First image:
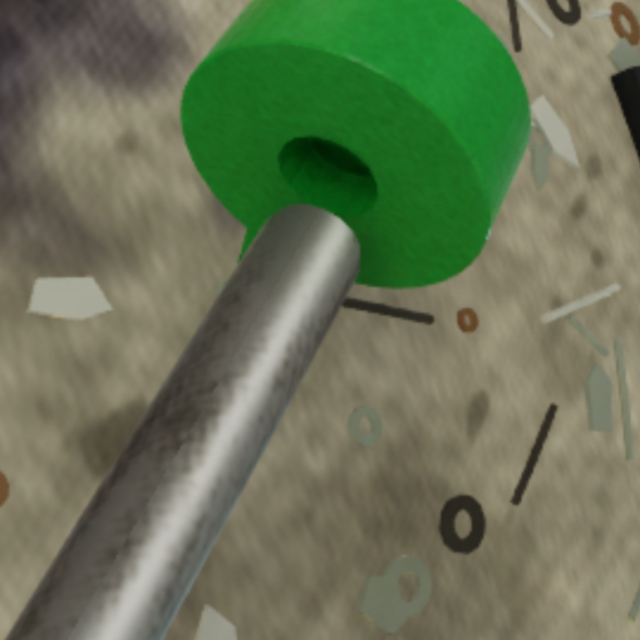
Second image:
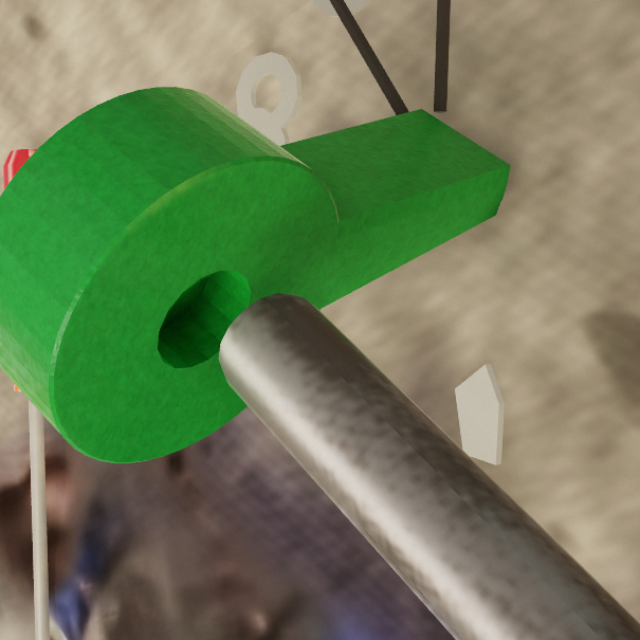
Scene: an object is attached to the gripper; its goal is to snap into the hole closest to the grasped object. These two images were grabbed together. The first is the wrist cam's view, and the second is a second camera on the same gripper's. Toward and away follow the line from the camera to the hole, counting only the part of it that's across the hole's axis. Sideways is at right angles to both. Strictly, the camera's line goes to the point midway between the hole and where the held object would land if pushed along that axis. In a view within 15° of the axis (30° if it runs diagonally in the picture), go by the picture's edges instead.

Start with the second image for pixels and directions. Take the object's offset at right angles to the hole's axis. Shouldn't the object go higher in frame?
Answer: No
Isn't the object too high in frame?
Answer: Yes
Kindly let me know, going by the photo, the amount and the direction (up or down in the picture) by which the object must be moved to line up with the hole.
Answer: Down, 5 mm
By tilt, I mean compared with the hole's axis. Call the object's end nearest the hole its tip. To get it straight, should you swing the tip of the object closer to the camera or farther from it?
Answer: closer
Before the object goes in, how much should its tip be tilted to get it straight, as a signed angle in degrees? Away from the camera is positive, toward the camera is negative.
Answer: -4°
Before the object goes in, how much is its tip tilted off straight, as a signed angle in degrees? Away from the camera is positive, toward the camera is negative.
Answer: +4°
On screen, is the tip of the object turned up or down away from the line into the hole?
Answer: up
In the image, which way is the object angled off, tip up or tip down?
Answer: Tip up
